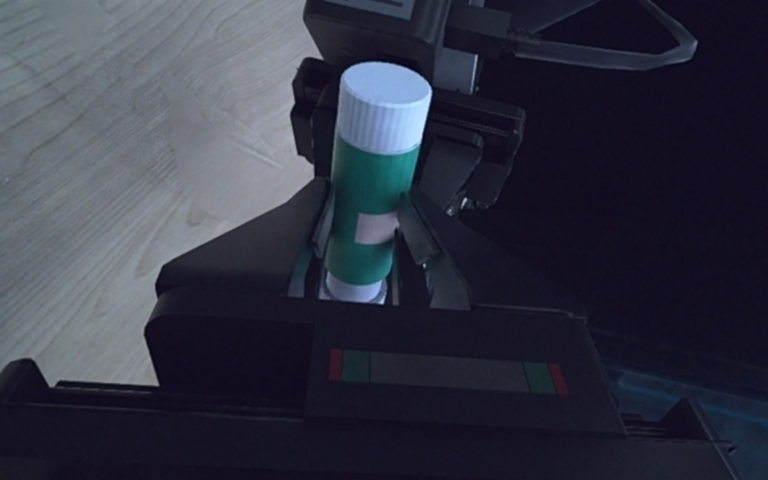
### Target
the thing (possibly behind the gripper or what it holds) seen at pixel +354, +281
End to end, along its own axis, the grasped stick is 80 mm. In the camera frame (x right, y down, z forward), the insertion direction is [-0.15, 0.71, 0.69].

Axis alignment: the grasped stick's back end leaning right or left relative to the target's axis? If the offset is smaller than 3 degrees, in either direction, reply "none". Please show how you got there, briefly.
Leading end at (354, 282)
50 mm back along its center line: (371, 175)
If it were straight, that would be at (372, 174)
The difference has a component of 0.7 px left
At about 3.34 px/mm, that's 0.7 / 3.34 = 0.2 mm
Its back end leans asin(0.2 / 50) = 0° that way
Final answer: none

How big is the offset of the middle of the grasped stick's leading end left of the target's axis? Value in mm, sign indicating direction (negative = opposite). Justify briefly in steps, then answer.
Leading end at (354, 282), target at (354, 281)
Gap along the axis ≈ 1.8 mm
Pushed straight in, it lands at (353, 285)
Its miss has a component of 0.5 px left
Scale that way ≈ 2.66 px/mm
Offset = 0.5 / 2.66 = 0.2 mm
Final answer: 0.2

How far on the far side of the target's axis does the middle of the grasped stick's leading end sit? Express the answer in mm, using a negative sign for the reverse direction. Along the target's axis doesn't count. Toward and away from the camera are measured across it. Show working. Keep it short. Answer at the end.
Leading end at (354, 282), target at (354, 281)
Gap along the axis ≈ 1.8 mm
Pushed straight in, it lands at (353, 285)
Its miss has a component of 3.6 px towards the camera
Scale that way ≈ 2.03 px/mm
Offset = 3.6 / 2.03 = 1.8 mm
Final answer: -1.8

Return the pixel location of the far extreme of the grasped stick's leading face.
(357, 262)

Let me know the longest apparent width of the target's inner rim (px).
57

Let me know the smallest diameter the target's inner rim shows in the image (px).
43

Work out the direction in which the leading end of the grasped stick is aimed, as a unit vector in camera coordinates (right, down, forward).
[-0.15, 0.71, 0.69]

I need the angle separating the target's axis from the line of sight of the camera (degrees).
41

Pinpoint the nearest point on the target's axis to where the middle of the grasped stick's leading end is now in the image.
(355, 278)
